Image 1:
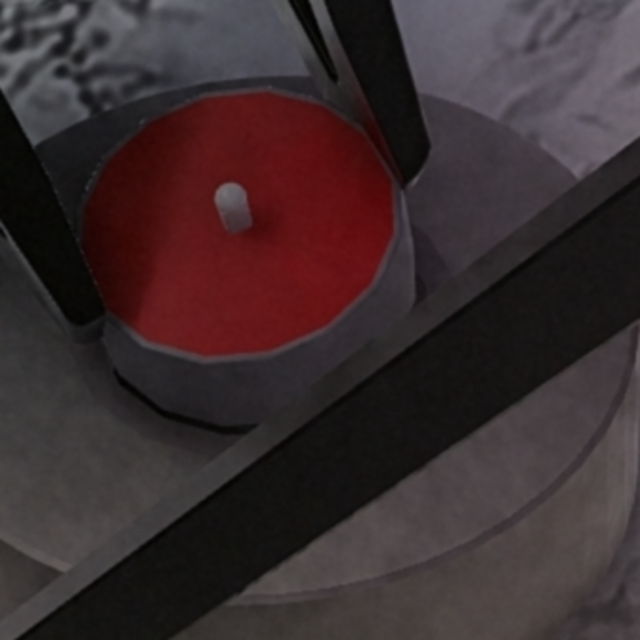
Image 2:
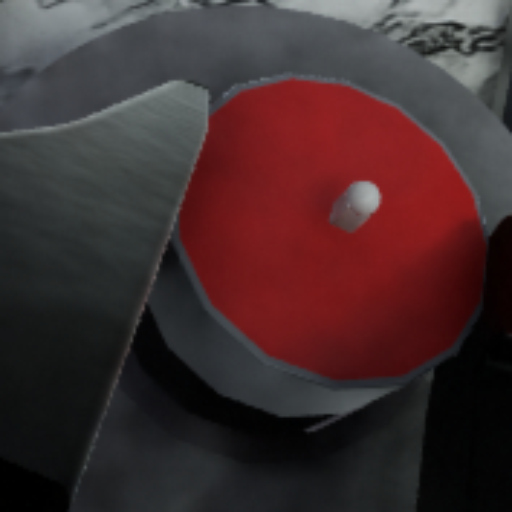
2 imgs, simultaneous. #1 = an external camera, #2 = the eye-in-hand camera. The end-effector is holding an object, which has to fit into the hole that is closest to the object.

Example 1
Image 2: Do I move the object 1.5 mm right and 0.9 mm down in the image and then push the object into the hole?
No. That move goes the wrong way. Swing the object's top 11° left and 7° down in the image, pivoting on its bottom. Move the object 1.5 mm left and 0.9 mm down in the image. Then push it straight in.
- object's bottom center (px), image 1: (254, 286)
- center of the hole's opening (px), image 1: (263, 314)
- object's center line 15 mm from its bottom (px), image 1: (235, 216)
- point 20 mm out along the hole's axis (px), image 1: (250, 192)
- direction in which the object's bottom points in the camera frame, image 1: [0.16, 0.53, 0.83]
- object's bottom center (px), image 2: (294, 265)
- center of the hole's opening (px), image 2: (273, 284)
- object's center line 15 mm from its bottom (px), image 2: (347, 213)
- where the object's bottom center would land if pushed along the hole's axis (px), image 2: (284, 278)
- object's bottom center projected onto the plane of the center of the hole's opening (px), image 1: (258, 324)
